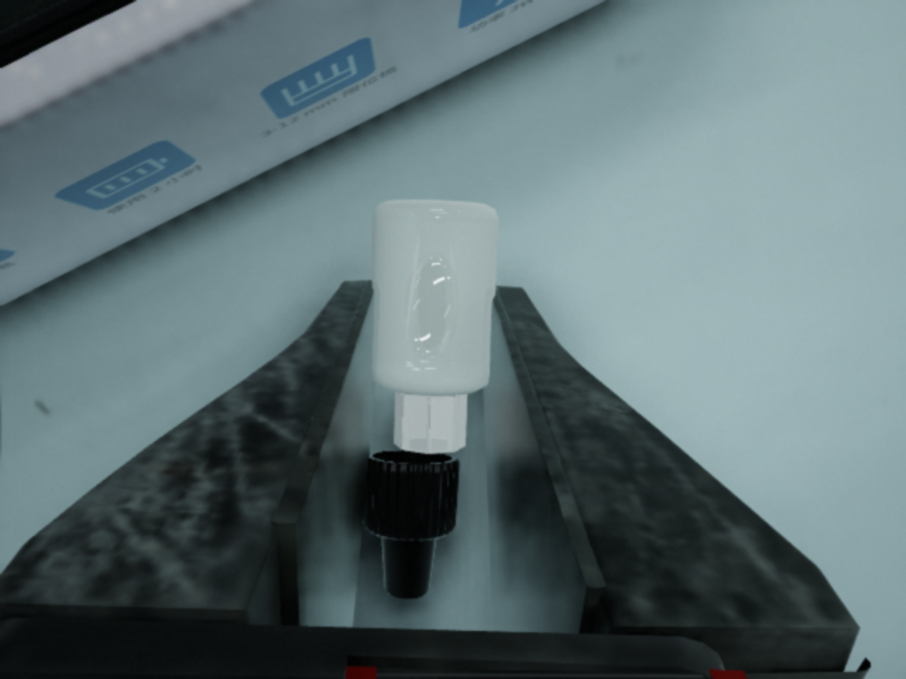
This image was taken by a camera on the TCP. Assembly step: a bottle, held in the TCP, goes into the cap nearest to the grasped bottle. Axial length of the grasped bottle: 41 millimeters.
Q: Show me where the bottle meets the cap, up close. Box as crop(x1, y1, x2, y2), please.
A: crop(300, 220, 620, 540)
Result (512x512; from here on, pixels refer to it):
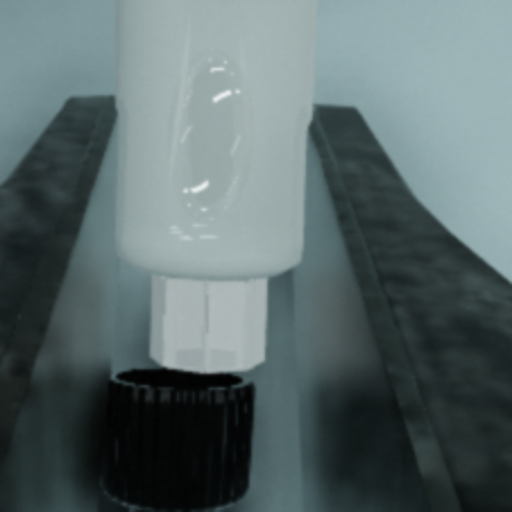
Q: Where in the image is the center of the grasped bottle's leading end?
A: [207, 358]
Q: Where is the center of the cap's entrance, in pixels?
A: [179, 378]
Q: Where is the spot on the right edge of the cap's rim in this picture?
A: [243, 380]
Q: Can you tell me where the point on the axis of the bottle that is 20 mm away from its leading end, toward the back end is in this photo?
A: [212, 172]
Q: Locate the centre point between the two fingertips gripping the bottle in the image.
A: [210, 220]
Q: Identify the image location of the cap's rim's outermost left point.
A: [114, 376]
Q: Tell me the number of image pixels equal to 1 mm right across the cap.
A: 9.4
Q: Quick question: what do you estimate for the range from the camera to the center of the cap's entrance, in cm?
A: 13.0 cm
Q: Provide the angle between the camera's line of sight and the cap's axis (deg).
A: 81
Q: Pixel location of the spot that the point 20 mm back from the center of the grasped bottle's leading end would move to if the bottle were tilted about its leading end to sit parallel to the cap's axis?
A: [215, 172]
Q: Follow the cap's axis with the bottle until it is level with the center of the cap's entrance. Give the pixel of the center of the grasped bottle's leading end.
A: [206, 379]
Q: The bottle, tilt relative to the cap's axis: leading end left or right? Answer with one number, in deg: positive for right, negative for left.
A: 1
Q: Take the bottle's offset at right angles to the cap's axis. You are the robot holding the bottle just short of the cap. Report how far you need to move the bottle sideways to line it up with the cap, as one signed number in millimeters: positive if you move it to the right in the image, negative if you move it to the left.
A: -2.9 mm
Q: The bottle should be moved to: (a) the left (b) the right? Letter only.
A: a
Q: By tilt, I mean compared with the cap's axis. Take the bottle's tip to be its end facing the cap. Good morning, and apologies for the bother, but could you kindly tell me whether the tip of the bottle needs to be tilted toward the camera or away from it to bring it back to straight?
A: Toward
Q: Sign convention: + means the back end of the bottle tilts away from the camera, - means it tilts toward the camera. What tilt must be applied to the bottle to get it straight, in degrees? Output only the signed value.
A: +6
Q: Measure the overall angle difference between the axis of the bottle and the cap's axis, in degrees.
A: 6
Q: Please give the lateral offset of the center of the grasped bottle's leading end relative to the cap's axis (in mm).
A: 2.9
